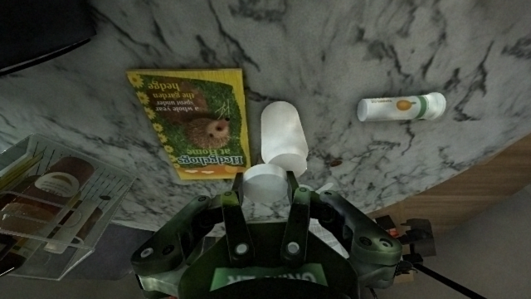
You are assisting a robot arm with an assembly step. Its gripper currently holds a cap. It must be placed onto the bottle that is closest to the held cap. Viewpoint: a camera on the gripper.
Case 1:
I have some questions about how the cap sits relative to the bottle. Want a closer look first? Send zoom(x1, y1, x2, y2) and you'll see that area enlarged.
zoom(160, 70, 310, 220)
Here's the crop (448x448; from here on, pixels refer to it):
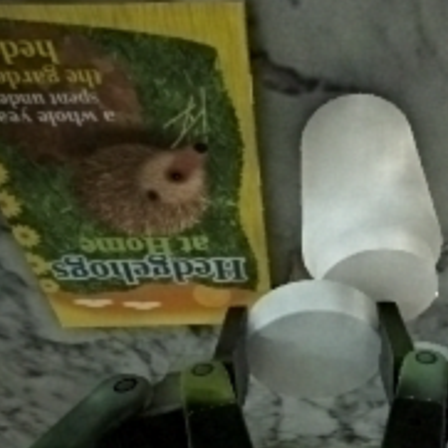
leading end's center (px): [313, 328]
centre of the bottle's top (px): [377, 291]
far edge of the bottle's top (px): [378, 328]
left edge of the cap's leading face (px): [247, 334]
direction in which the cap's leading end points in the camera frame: [-0.03, -0.63, 0.77]
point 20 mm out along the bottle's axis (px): [385, 339]
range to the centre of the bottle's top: 18.4 cm
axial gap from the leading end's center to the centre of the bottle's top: 5.0 mm
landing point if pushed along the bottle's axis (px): [313, 316]
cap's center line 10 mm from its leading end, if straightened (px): [314, 352]
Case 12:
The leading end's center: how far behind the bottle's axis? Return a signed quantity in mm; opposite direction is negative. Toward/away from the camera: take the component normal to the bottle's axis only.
10.8
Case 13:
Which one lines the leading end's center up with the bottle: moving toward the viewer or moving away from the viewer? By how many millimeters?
10.8 mm toward
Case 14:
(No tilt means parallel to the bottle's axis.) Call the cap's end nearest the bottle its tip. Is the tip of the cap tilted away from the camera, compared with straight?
Yes
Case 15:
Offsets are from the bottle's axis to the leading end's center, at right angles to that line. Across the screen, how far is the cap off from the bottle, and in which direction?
23.1 mm to the left
